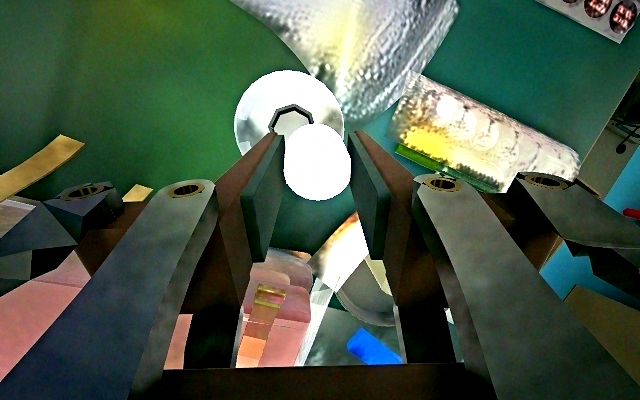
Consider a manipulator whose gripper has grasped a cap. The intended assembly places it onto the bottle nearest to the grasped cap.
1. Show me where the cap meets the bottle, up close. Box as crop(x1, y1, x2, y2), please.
crop(210, 90, 370, 250)
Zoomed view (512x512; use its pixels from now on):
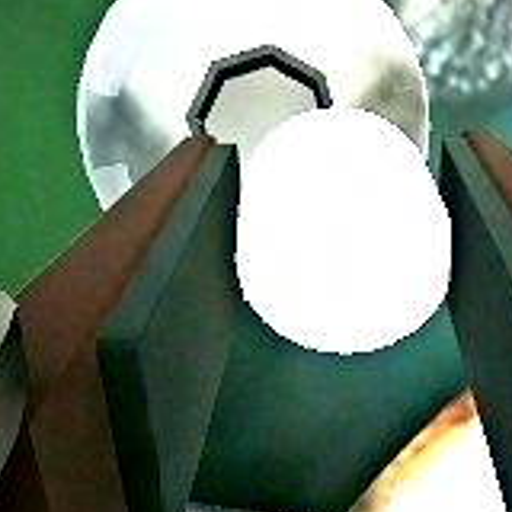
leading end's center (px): (337, 205)
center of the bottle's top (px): (263, 125)
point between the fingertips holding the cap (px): (341, 211)
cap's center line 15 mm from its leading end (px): (338, 247)
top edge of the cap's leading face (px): (337, 107)
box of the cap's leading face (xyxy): [241, 108, 433, 291]
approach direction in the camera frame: [-0.09, -0.22, 0.97]
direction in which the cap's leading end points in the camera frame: [-0.03, -0.52, 0.85]
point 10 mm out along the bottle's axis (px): (262, 121)

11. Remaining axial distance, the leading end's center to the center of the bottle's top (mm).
Hard to tell from nearly end-on: roughly 0 to 14 mm. A side view would settle it.
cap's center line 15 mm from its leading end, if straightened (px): (346, 210)
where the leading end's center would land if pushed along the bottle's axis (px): (333, 203)

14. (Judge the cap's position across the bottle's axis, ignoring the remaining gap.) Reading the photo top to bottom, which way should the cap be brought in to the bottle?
Toward the top

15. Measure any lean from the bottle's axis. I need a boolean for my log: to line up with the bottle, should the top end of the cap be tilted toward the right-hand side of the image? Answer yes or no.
yes

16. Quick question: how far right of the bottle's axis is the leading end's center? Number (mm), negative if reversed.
10.5

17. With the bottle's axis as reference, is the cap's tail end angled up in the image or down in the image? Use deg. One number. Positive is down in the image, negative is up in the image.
18.7

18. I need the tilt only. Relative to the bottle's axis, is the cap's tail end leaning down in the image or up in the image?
down
